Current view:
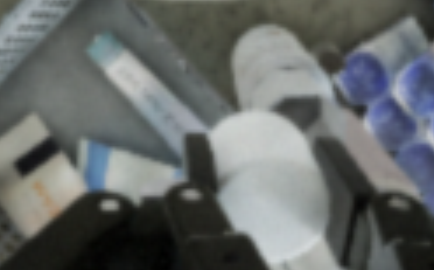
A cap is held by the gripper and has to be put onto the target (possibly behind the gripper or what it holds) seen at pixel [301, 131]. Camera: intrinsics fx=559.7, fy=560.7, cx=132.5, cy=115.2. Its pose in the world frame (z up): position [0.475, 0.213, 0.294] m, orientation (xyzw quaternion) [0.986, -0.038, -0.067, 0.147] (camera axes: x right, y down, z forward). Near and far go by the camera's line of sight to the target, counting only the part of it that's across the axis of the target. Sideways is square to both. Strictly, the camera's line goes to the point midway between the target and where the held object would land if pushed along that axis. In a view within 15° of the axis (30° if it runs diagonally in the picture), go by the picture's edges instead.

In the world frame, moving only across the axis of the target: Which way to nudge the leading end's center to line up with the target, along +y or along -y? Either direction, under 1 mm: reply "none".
+y
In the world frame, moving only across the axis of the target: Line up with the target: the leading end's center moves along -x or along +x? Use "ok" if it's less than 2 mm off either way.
+x
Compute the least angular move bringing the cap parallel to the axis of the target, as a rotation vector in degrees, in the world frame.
[-4, -3, 0]
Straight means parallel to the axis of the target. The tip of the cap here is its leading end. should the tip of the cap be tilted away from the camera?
yes
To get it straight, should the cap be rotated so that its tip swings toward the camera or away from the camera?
Away from the camera
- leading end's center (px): [253, 158]
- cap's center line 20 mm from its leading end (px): [262, 187]
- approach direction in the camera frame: [0.12, -0.29, 0.95]
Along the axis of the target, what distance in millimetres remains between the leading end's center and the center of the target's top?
Unclear from this far: about 0 to 8 mm. A closer look would help.
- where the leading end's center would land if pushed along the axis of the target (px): [251, 153]
